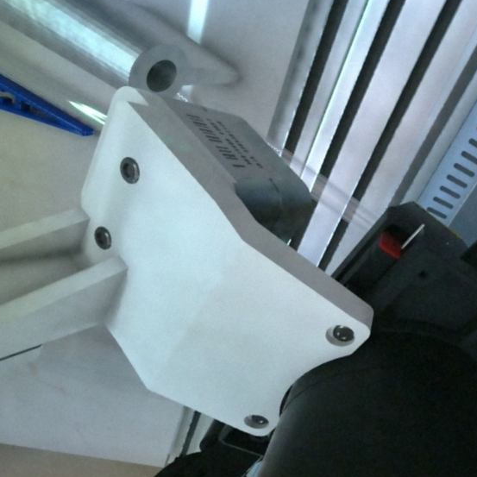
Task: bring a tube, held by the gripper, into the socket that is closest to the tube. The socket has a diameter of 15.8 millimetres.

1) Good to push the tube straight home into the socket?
Not yet. Tilt the tube's rear end 3° toward the top of the picture, pivoting on its leading end. Move the tube 2.3 mm toward the top of the picture and 2.1 mm toward the viewer. Then slide it straight in.
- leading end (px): [208, 111]
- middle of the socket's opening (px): [162, 76]
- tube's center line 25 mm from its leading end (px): [258, 145]
